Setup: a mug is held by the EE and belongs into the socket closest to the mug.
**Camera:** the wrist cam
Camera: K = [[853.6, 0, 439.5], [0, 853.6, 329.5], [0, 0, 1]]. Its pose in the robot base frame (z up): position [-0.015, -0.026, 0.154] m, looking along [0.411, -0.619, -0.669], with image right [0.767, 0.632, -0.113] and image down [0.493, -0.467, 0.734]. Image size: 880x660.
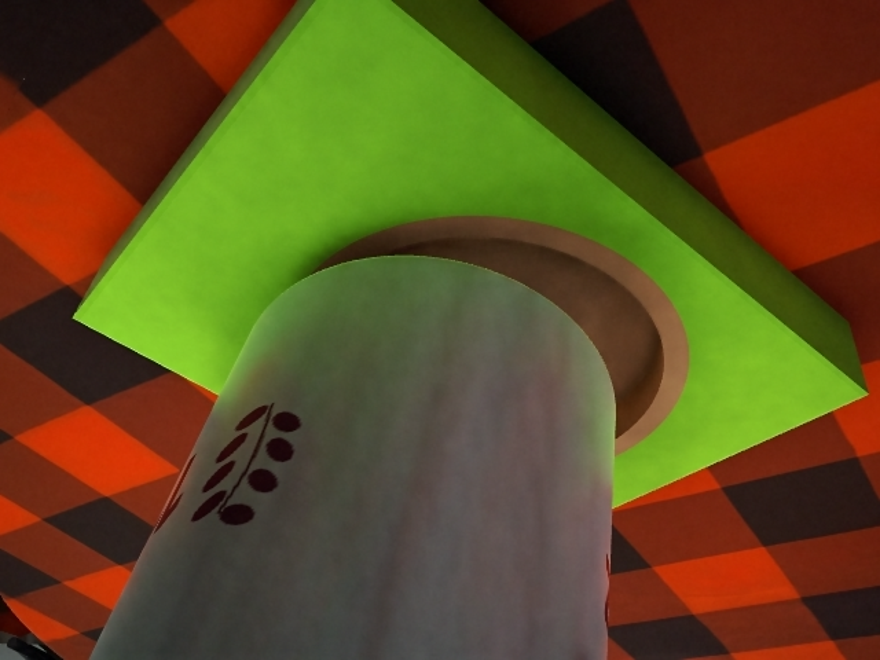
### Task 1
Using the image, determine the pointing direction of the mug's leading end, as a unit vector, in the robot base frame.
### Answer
[0.10, -0.05, -0.99]
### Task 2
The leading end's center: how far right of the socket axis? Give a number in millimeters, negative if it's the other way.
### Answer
-12
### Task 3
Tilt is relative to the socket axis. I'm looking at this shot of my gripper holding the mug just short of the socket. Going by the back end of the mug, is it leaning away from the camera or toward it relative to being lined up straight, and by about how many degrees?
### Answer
Toward the camera, 5°
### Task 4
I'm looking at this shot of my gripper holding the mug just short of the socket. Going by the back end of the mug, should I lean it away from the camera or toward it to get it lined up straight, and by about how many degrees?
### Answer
Away from the camera, 5°
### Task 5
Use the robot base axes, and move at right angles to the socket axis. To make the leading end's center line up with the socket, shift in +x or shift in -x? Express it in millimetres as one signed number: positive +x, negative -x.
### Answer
13
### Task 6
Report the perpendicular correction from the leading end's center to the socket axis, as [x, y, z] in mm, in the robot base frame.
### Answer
[13.0, 1.8, 0.0]
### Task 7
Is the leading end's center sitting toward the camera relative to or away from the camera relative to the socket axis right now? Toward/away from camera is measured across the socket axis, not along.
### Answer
Toward
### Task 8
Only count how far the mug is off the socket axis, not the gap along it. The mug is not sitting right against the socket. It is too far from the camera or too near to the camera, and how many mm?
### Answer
Too near to the camera, by 6 mm.
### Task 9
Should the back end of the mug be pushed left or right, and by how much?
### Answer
Right, 3°
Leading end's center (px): (426, 397)
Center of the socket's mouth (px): (480, 371)
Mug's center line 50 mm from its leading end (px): (379, 597)
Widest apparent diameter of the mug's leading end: 364 px
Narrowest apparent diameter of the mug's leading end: 251 px
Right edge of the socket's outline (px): (659, 394)
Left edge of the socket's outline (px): (303, 347)
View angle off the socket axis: 50°
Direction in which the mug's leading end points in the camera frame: [0.16, -0.66, 0.73]
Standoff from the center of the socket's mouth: 15 mm
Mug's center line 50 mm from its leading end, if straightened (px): (392, 611)
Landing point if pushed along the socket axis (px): (434, 348)
